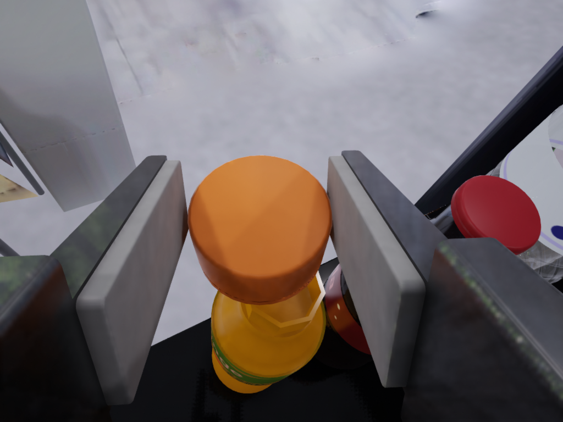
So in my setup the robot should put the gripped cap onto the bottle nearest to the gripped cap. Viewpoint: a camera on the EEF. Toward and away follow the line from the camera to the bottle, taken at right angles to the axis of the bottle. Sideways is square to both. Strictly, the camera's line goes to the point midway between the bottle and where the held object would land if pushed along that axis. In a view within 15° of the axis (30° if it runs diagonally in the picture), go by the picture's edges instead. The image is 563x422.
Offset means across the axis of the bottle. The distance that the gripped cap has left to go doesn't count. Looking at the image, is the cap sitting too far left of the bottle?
Yes
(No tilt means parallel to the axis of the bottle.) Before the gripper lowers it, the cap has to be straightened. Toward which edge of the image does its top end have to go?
Right
